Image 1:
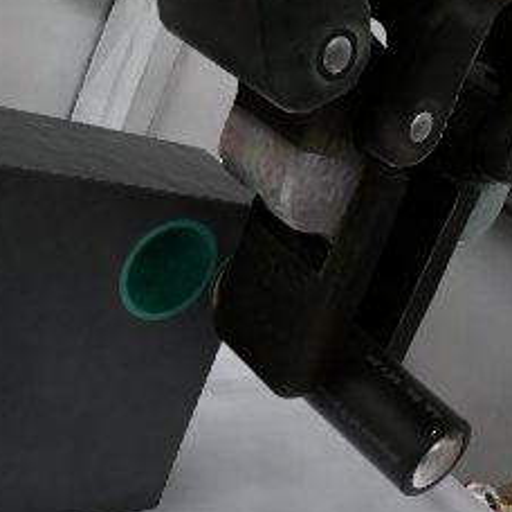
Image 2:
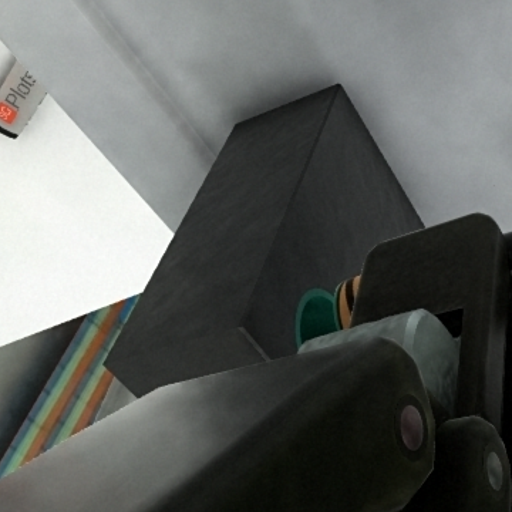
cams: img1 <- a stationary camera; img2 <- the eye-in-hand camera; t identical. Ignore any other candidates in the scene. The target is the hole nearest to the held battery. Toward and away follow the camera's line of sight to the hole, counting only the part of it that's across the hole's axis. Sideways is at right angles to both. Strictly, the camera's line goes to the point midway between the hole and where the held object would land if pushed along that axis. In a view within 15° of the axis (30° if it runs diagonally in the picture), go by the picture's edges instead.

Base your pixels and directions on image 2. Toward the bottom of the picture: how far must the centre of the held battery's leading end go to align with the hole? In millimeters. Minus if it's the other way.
+2.5
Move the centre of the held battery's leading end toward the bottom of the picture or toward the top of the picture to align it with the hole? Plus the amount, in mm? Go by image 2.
Down, 2.5 mm
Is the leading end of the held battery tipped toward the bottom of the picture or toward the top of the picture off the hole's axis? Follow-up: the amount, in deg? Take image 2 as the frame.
0°
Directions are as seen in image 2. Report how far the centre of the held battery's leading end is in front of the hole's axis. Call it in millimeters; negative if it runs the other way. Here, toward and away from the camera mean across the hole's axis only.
+8.3
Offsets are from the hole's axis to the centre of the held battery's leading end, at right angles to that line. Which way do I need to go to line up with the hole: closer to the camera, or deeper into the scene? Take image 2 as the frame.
Deeper into the scene.
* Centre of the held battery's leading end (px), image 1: (237, 276)
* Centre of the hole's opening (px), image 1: (169, 270)
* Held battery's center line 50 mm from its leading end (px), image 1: (437, 458)
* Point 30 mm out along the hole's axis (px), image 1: (267, 368)
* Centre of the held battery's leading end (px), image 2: (347, 324)
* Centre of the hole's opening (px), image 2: (328, 343)
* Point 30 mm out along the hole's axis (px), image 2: (482, 304)
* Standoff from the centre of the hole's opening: 9.2 mm
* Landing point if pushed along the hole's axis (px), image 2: (300, 336)
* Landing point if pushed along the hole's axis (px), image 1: (209, 250)
